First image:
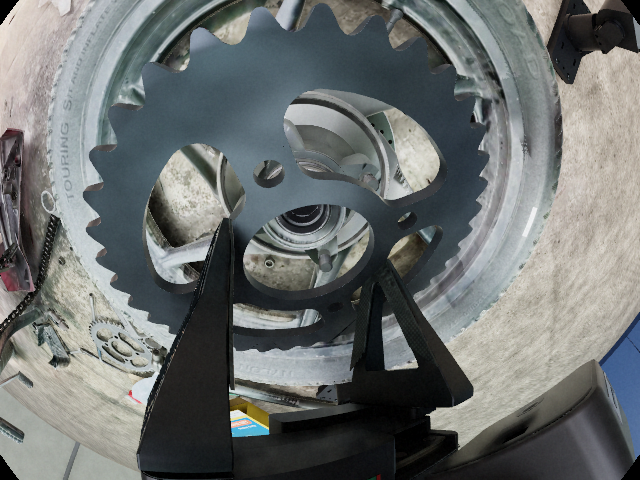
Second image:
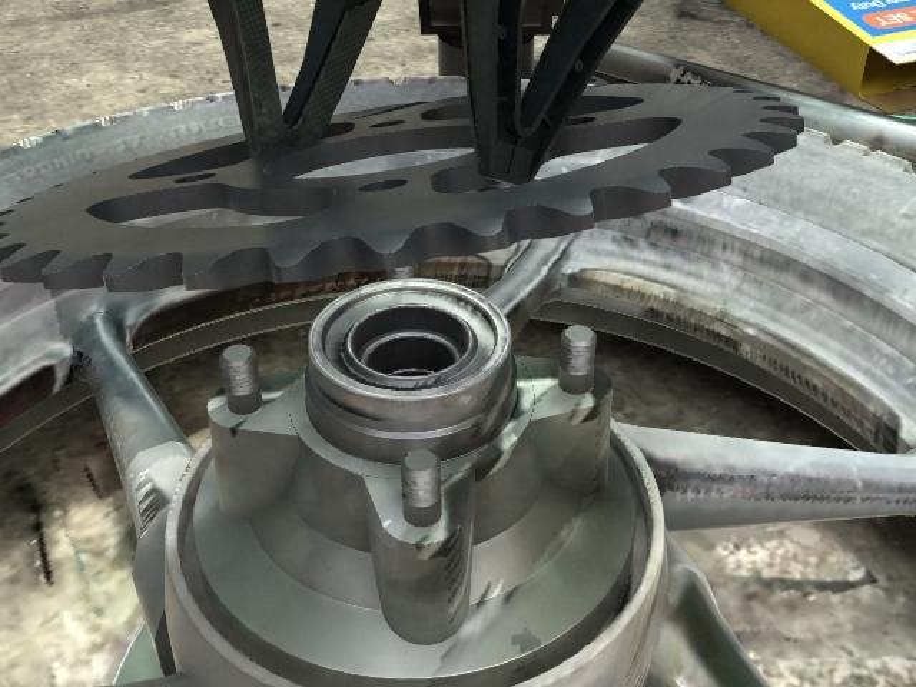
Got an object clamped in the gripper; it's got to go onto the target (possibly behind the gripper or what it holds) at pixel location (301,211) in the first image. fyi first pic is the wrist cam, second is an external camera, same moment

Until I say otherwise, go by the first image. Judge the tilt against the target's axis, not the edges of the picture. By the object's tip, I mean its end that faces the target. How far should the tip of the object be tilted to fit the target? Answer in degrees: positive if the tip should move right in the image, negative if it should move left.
+12°
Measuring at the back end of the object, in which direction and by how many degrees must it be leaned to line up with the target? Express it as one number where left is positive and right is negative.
+12°
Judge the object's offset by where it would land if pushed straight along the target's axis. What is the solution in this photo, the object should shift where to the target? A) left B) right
A
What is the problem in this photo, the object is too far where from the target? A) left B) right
B
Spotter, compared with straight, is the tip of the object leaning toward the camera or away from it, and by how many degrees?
Toward the camera, 15°
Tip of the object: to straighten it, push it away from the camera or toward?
Away
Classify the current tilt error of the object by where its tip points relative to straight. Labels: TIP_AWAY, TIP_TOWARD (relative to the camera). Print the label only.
TIP_TOWARD
